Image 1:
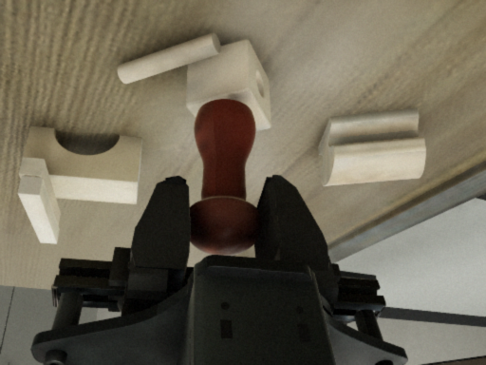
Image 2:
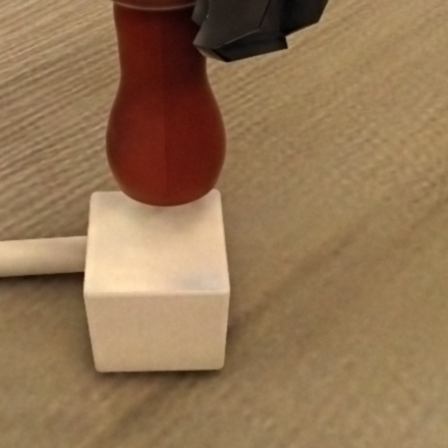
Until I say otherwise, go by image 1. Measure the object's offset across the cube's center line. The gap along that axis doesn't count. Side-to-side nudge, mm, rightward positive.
2.0 mm
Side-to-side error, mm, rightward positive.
-2.0 mm
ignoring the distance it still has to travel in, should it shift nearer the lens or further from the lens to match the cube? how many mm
further from the lens, 11.9 mm
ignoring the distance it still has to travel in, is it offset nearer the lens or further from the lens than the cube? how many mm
nearer the lens, 11.9 mm
